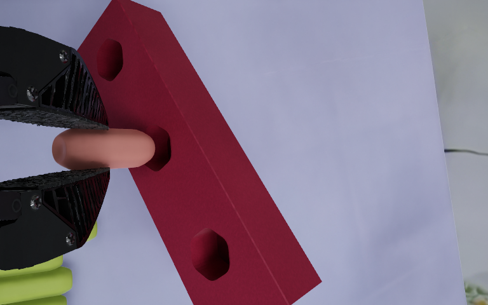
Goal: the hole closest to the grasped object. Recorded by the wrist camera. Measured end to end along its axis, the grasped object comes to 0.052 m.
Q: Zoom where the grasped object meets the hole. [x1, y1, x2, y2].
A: [30, 70, 210, 250]
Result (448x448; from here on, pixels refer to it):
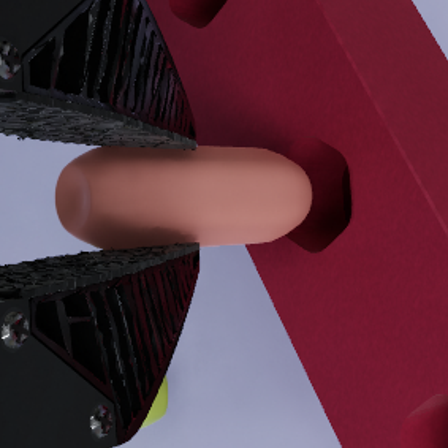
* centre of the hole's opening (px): x=311, y=194
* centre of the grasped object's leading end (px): x=293, y=194
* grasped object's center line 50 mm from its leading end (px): x=84, y=198
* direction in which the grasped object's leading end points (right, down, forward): [0.57, -0.02, 0.82]
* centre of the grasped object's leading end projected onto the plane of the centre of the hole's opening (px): x=299, y=194
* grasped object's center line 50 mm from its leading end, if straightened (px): x=87, y=195
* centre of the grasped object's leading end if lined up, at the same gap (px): x=305, y=194
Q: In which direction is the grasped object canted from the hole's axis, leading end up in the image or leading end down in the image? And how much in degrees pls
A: up, 1°
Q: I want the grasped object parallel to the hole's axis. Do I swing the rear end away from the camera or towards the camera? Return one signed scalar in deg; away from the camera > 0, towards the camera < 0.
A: -1
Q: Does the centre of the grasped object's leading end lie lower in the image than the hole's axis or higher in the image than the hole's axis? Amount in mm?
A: lower, 0.1 mm
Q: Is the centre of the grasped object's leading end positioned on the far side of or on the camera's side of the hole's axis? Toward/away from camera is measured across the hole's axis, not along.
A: far side
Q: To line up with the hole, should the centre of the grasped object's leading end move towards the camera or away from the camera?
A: towards
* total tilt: 1°
